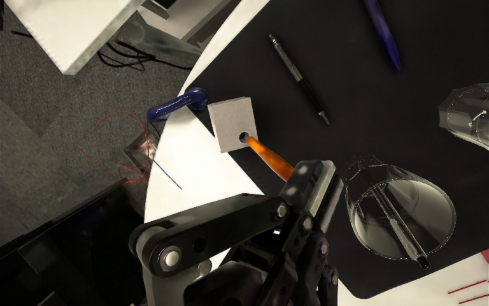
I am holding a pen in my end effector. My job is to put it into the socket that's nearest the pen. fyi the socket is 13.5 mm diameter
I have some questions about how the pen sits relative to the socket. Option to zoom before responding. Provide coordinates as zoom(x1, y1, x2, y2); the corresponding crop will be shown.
zoom(200, 100, 300, 200)
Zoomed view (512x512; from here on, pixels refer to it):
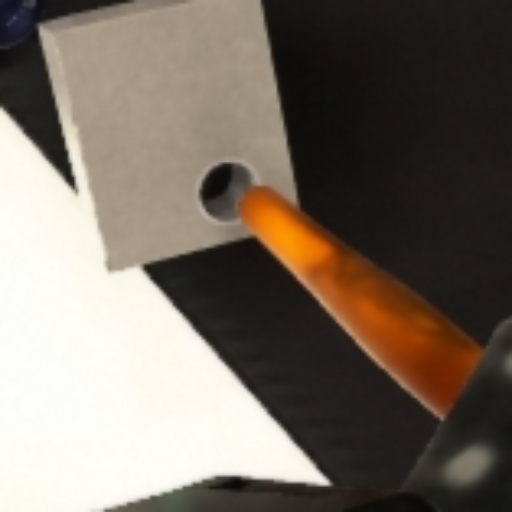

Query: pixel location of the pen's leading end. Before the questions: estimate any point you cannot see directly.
(236, 187)

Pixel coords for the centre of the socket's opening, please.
(229, 192)

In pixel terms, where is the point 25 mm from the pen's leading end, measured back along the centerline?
(271, 217)

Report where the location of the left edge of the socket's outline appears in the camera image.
(199, 193)

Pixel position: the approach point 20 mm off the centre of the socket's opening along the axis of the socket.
(251, 209)

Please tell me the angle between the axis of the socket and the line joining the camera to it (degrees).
18

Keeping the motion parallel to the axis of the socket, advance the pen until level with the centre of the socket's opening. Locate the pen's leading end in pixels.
(233, 185)

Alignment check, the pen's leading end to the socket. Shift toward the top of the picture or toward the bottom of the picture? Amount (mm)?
1.6 mm down

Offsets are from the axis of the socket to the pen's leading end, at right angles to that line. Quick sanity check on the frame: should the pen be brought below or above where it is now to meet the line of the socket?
Below

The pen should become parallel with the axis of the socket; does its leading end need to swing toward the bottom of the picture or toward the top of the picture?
Down

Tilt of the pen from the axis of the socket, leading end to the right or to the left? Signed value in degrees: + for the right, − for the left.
-2

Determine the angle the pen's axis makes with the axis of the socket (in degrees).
5
